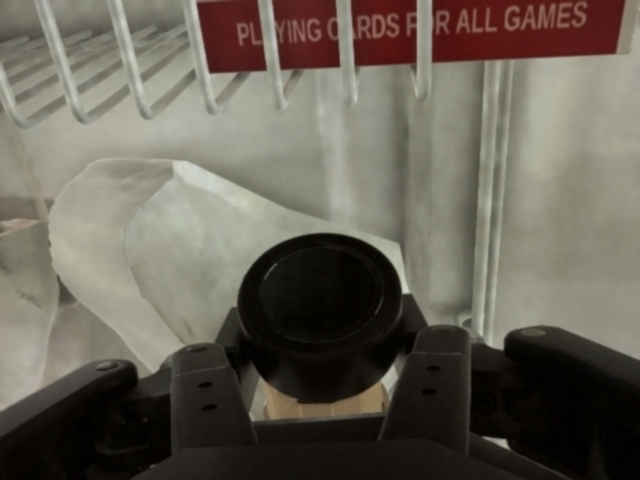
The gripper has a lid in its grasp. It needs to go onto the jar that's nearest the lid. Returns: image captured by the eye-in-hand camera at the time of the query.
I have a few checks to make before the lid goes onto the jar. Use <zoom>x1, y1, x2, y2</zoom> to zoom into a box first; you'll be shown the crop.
<zoom>200, 140, 540, 480</zoom>
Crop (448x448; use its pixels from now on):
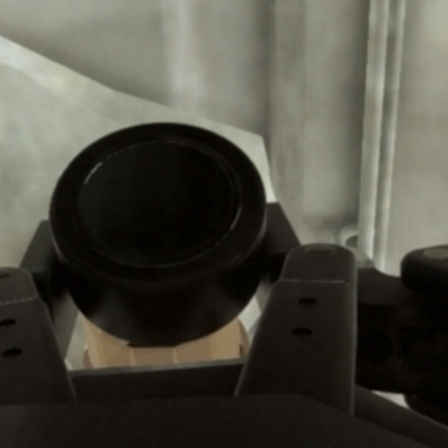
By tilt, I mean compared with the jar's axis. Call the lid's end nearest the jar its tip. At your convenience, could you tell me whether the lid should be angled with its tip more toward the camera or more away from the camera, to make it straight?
Toward
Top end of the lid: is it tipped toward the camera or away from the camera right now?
toward
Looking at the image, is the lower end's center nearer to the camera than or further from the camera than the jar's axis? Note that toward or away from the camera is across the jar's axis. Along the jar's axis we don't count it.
Nearer
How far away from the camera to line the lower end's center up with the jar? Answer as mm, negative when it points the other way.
8
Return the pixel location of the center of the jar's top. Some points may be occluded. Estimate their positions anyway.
[159, 294]
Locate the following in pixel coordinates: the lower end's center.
[163, 255]
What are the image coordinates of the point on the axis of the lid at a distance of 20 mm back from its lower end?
[156, 196]
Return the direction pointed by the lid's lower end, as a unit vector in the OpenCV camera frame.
[0.08, 0.71, 0.70]
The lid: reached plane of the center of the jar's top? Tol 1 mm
No
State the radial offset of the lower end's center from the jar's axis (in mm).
8 mm
